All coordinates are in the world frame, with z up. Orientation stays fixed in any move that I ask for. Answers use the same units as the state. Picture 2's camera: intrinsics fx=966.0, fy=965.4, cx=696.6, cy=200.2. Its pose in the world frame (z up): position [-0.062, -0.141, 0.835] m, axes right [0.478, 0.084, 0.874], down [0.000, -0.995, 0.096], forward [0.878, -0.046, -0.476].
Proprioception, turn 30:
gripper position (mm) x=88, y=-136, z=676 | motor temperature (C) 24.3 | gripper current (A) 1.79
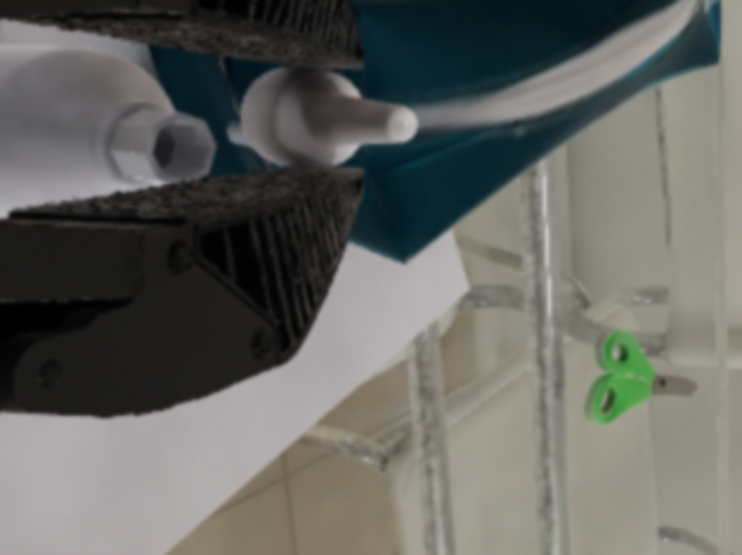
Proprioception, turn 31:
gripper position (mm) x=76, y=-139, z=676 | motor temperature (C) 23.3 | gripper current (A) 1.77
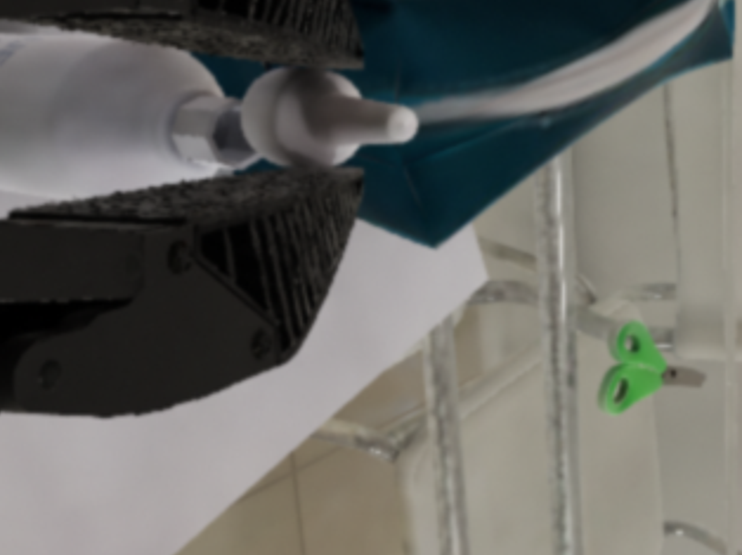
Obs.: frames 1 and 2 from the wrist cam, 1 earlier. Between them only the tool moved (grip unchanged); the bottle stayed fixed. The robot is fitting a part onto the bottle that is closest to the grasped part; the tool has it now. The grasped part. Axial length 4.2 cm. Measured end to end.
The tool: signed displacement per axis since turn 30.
x=-12, y=-3, z=0
